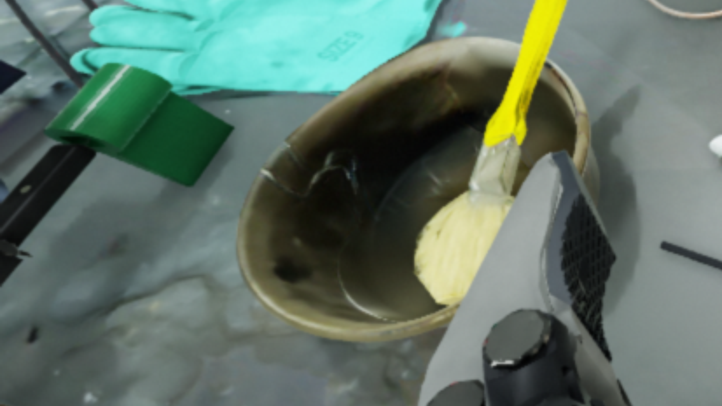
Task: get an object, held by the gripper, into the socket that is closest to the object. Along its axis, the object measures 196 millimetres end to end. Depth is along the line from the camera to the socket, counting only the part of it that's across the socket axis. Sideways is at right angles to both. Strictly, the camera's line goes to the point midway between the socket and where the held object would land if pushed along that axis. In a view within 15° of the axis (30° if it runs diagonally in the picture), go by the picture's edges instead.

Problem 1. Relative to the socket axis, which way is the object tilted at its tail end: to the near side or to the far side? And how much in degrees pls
near side, 1°
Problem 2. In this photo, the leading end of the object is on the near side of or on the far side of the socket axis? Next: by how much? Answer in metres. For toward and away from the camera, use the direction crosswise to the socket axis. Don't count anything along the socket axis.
Can't tell exactly from this view: probably between 0.0070 m to the near side and 0.0060 m to the far side. A closer look or another angle would help.
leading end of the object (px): (78, 146)
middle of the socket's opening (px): (82, 141)
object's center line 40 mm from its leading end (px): (21, 211)
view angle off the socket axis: 74°
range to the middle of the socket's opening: 58.6 cm
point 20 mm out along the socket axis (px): (56, 173)
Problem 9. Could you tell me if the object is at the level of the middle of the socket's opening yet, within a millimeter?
no
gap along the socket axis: 0.0030 m
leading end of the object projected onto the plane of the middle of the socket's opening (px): (82, 141)
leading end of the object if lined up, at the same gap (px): (79, 146)
